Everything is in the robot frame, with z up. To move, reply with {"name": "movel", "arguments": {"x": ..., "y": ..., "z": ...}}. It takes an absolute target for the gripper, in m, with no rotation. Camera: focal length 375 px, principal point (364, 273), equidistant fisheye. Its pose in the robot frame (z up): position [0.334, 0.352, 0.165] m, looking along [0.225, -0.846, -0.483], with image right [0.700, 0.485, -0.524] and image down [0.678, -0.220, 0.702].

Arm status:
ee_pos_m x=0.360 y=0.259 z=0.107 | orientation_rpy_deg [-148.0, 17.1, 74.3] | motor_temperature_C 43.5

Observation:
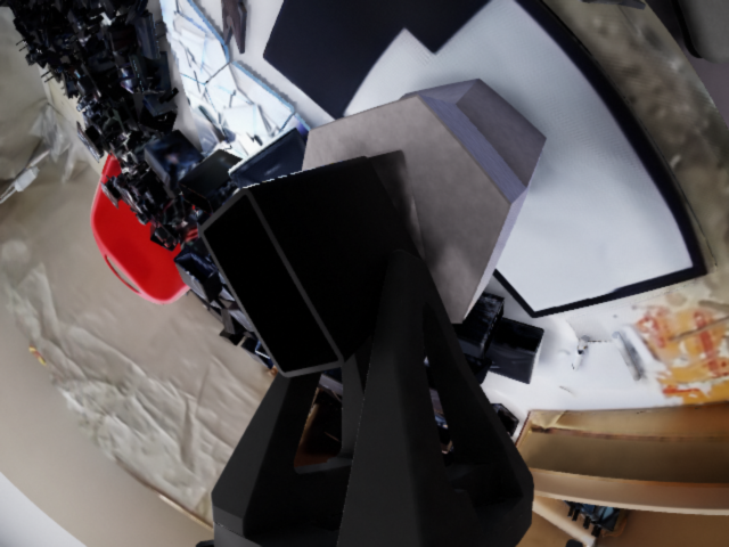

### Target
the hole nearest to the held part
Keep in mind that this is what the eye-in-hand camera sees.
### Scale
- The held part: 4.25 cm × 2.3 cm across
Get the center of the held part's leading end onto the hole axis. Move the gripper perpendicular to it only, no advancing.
{"name": "movel", "arguments": {"x": 0.360, "y": 0.262, "z": 0.106}}
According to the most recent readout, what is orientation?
[-148.0, 17.1, 74.3]
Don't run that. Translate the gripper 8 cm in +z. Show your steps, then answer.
Now at x=0.360 y=0.259 z=0.107
Move by x=0.000 y=0.000 z=0.080
x: 0.360 + 0.000 = 0.360
y: 0.259 + 0.000 = 0.259
z: 0.107 + 0.080 = 0.187
Answer: {"name": "movel", "arguments": {"x": 0.360, "y": 0.259, "z": 0.187}}
